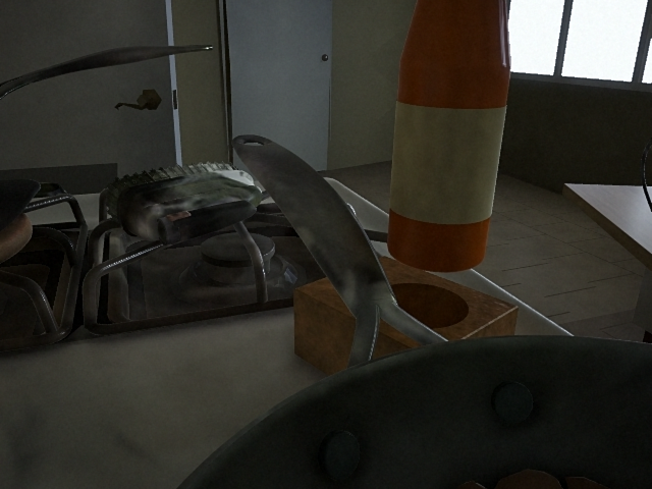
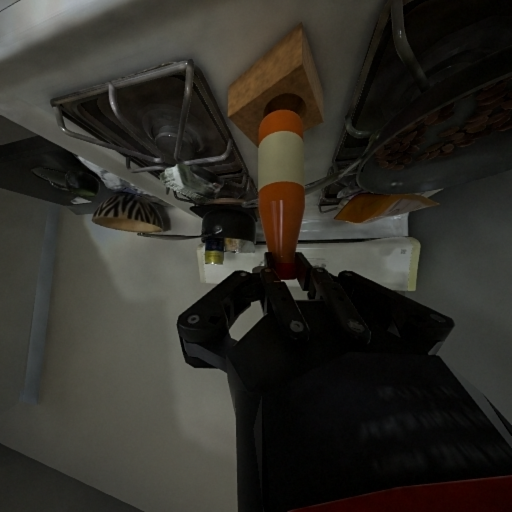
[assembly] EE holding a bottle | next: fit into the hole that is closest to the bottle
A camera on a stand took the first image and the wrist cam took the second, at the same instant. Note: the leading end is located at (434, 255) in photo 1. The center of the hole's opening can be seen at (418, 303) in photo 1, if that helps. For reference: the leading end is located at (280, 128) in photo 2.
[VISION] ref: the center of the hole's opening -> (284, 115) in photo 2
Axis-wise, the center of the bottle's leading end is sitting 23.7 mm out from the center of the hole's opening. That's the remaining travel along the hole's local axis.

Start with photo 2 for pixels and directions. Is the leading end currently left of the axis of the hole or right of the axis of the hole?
Left
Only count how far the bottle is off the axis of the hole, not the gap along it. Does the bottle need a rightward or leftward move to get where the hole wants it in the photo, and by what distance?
Rightward, 5 mm
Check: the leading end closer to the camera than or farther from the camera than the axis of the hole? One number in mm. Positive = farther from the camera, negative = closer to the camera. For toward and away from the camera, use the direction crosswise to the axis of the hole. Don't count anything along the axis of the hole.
-9
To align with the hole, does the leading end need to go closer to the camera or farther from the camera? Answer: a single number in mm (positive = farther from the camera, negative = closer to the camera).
+9
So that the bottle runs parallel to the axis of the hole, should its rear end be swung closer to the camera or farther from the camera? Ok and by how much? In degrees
1 deg farther
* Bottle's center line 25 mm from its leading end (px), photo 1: (439, 207)
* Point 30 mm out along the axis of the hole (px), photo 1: (422, 248)
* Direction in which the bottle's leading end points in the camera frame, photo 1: [-0.02, 0.93, 0.36]
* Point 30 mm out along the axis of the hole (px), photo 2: (284, 139)
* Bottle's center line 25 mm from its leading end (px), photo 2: (280, 149)
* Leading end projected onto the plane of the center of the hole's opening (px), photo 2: (280, 108)
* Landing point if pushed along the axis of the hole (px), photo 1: (431, 297)
